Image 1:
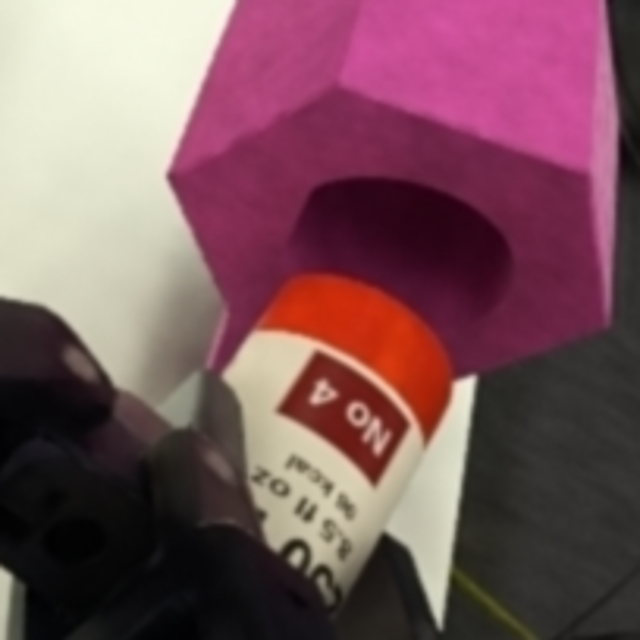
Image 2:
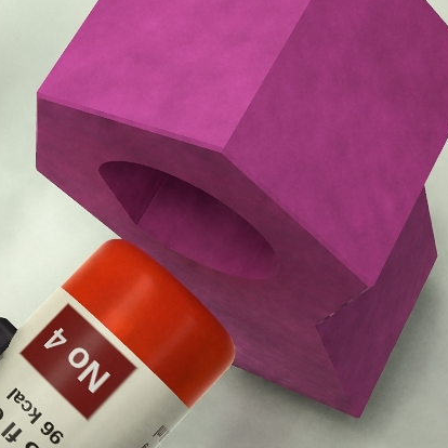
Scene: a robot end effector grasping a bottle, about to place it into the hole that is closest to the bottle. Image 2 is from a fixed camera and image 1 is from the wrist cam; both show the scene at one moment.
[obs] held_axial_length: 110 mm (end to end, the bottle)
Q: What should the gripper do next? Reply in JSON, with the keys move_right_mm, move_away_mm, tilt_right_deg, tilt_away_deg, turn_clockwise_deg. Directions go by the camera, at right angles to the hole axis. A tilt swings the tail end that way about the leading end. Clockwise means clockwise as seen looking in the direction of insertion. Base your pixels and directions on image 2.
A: {"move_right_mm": -5.1, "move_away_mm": -8.6, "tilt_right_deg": 13, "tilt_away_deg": -9, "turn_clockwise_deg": 0}
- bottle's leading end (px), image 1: (362, 341)
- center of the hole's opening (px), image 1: (392, 259)
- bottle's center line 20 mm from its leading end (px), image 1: (304, 437)
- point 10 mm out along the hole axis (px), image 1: (381, 311)
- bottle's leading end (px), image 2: (178, 290)
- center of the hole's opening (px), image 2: (186, 222)
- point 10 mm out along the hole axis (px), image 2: (159, 268)
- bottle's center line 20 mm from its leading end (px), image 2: (104, 370)
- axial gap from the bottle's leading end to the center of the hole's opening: 9 mm
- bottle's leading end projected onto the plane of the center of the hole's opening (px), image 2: (202, 249)
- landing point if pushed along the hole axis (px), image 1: (373, 294)
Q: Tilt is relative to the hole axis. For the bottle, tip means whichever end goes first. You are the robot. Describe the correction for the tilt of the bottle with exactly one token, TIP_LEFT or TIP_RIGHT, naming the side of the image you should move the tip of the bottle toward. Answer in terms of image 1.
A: TIP_LEFT
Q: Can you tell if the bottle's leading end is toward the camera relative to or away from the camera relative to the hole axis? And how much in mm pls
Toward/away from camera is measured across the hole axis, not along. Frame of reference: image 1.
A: 10 mm away
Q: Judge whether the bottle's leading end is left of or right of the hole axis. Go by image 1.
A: left
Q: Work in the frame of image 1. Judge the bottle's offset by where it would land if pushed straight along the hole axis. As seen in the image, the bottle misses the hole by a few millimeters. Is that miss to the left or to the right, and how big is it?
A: To the left, 2 mm
